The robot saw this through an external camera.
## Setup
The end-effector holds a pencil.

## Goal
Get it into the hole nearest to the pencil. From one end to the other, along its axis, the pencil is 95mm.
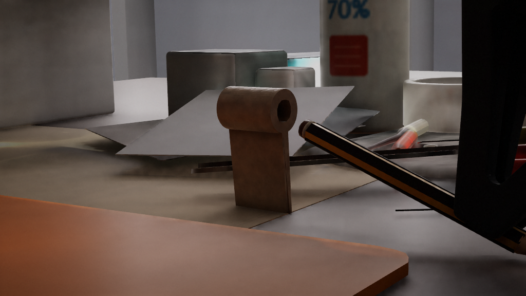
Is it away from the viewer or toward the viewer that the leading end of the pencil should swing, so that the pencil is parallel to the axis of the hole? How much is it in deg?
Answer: Toward, 1°
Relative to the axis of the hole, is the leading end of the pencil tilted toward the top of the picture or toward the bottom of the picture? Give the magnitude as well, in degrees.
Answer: Up, 19°
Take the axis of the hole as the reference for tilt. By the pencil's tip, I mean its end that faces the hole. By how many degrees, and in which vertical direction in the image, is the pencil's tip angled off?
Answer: 19° up
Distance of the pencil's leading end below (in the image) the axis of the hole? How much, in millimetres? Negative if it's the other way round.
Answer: 5.0
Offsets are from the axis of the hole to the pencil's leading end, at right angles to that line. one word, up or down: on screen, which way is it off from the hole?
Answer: down
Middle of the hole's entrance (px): x=284, y=111
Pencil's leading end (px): x=302, y=126
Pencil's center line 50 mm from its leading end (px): x=421, y=190
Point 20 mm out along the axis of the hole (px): x=332, y=114
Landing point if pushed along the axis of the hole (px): x=283, y=125
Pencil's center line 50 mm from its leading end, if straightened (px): x=436, y=137
